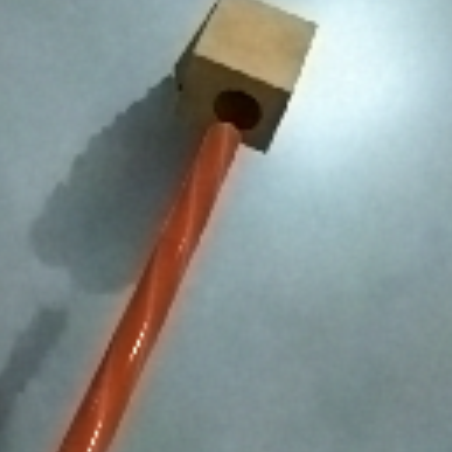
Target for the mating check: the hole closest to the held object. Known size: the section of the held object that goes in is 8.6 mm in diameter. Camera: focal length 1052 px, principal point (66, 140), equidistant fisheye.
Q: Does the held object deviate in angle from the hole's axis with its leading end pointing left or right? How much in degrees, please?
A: 0°
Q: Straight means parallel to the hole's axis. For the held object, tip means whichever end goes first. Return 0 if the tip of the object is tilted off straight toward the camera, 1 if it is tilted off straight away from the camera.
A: 1
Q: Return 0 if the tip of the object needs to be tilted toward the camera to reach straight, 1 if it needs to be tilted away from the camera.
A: 0
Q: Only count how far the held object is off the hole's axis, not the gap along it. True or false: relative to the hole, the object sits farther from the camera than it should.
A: False
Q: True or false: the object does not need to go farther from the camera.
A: False
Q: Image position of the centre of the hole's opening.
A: (237, 110)
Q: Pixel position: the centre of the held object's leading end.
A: (224, 135)
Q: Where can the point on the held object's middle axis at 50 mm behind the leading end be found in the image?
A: (163, 274)
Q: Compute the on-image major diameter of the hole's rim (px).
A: 51 px
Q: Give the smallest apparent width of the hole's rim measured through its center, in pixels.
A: 38 px
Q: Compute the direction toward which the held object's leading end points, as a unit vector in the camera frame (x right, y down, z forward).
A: [0.37, -0.61, 0.70]
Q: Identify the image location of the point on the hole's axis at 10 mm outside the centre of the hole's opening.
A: (227, 134)
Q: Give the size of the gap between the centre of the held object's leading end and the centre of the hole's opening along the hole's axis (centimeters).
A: 1.29 cm
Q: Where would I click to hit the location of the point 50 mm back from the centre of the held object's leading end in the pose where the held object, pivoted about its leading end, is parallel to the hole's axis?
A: (160, 279)
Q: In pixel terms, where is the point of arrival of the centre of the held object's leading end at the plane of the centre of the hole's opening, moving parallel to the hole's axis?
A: (238, 103)
